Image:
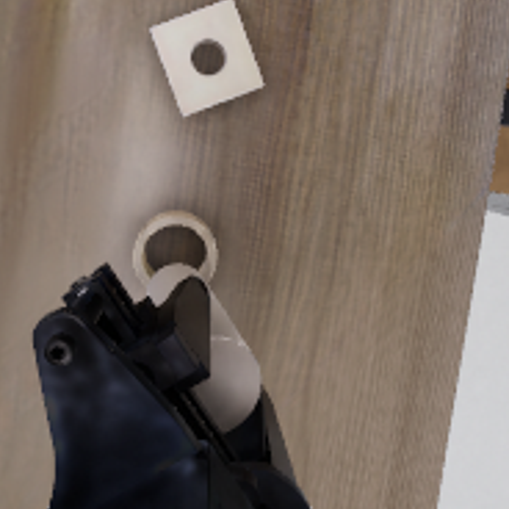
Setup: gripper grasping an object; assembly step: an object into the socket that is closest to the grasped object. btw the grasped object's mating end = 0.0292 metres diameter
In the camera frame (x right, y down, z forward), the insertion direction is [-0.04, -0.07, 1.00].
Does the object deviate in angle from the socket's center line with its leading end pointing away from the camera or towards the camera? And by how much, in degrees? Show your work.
Leading end at x=176, y=293
50 mm back along its center line: x=191, y=333
If it were straight, that would be at x=175, y=341
The difference has a component of 7.5 px towards the camera
At about 2.59 px/mm, that's 7.5 / 2.59 = 2.9 mm
Its rear end leans asin(2.9 / 50) = 3° that way, so its leading end points away from the camera
=> 3 deg away
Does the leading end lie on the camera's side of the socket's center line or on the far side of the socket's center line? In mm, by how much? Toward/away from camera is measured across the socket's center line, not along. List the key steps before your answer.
Leading end at x=176, y=293, socket at x=175, y=257
Gap along the axis ≈ 3.0 mm
Pushed straight in, it lands at x=176, y=291
Its miss has a component of 33.6 px away from the camera
Scale that way ≈ 2.01 px/mm
Offset = 33.6 / 2.01 = 16.7 mm
=> 16.7 mm to the far side
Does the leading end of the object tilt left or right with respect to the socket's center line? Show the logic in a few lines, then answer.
Leading end at x=176, y=293
50 mm back along its center line: x=191, y=333
If it were straight, that would be at x=175, y=341
The difference has a component of 16.2 px right
At about 2.67 px/mm, that's 16.2 / 2.67 = 6.1 mm
Its rear end leans asin(6.1 / 50) = 7° that way, so its leading end points left
=> Left
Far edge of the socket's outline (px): x=174, y=290
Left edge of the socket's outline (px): x=141, y=256
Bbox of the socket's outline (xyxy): [141, 224, 208, 290]
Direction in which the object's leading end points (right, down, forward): [-0.17, -0.02, 0.99]
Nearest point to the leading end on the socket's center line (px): x=175, y=259
